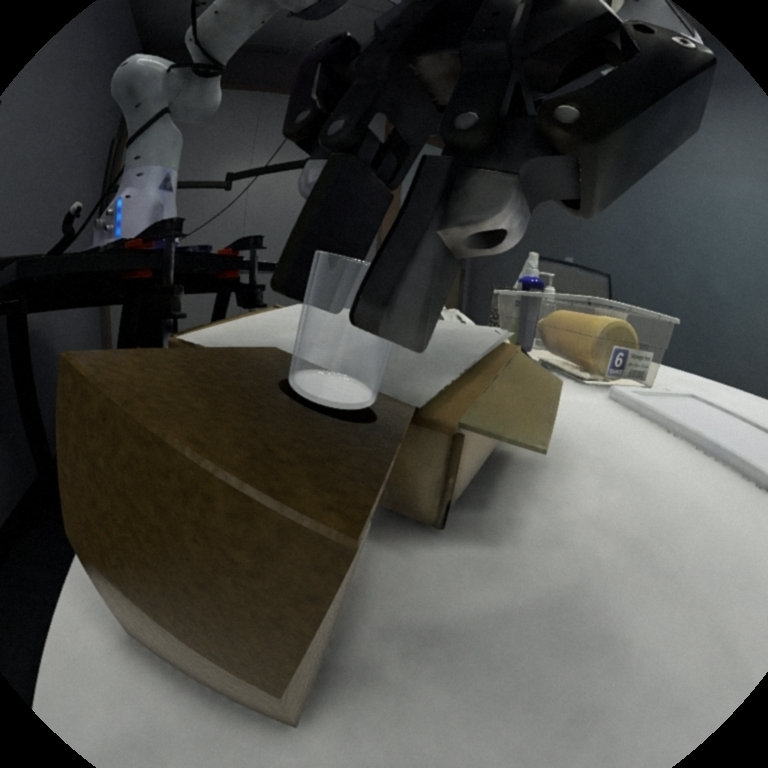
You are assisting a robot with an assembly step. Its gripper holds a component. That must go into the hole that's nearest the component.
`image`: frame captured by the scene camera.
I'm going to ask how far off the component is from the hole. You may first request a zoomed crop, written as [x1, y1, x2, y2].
[180, 220, 450, 490]
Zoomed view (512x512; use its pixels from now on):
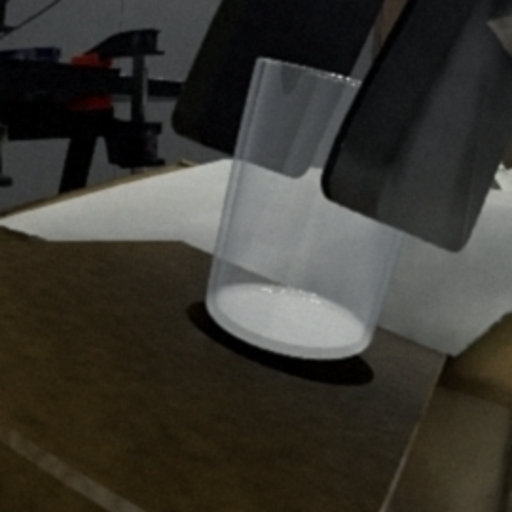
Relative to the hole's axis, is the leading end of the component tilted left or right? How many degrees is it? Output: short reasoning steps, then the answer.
Leading end at [288, 322]
30 mm back along its center line: [349, 90]
If it were straight, that would be at [374, 101]
The difference has a component of 26.1 px left
At about 8.22 px/mm, that's 26.1 / 8.22 = 3.2 mm
Its back end leans asin(3.2 / 30) = 6° that way, so its leading end points right
Final answer: Right, 6°
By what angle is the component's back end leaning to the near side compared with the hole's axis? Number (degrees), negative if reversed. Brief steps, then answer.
If it were straight, the component would be seen about 77° from end-on
It's seen about 69° from end-on
Its back end leans 77 - 69 = 8° to the near side, so its leading end points to the far side
Final answer: 8
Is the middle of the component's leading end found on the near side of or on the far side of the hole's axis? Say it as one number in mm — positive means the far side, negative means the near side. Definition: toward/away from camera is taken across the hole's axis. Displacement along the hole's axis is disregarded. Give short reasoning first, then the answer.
Leading end at [288, 322], hole at [281, 340]
Gap along the axis ≈ 2.5 mm
Pushed straight in, it lands at [281, 339]
Its miss has a component of 0.7 px to the far side
Scale that way ≈ 1.98 px/mm
Offset = 0.7 / 1.98 = 0.4 mm
Final answer: 0.4
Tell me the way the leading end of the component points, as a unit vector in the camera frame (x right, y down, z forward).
[-0.28, 0.91, 0.31]
